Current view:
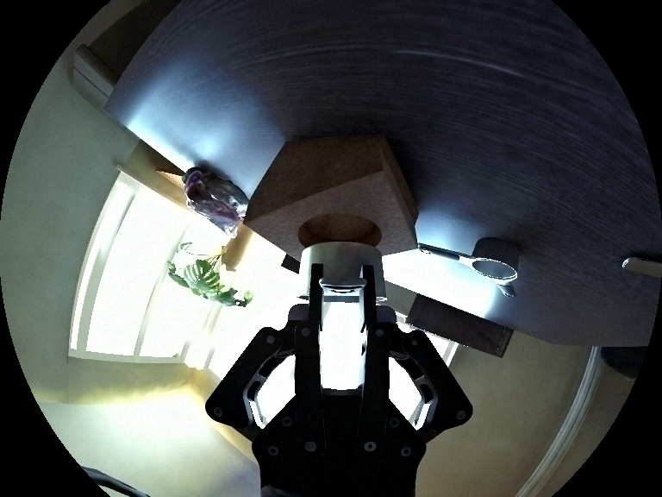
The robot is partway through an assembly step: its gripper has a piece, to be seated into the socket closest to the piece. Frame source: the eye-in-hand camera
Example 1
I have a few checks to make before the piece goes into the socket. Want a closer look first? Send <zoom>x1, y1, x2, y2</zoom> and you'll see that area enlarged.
<zoom>280, 190, 420, 330</zoom>
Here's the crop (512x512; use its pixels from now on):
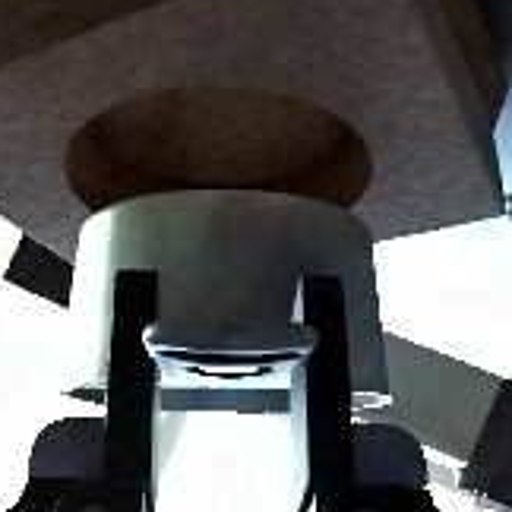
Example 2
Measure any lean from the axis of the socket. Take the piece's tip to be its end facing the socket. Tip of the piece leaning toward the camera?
Yes
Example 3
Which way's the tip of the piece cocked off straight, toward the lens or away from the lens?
Toward
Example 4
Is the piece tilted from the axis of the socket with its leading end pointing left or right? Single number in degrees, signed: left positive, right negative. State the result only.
-0.2
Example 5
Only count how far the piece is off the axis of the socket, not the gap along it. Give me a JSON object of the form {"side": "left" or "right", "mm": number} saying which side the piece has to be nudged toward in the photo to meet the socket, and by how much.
{"side": "left", "mm": 2.4}
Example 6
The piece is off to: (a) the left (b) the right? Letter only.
b
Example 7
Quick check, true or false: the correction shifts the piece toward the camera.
True
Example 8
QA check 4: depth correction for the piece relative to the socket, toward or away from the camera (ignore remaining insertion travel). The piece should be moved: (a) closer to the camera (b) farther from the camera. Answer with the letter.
a
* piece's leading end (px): [226, 234]
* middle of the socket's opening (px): [218, 178]
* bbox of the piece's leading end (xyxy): [82, 187, 371, 268]
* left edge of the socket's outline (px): [65, 176]
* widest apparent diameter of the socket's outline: 309 px
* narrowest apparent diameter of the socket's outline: 160 px
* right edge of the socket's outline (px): [371, 180]
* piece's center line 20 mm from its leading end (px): [224, 307]
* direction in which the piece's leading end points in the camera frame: [0.03, -0.95, 0.30]
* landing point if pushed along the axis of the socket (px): [226, 192]
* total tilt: 10.8 degrees
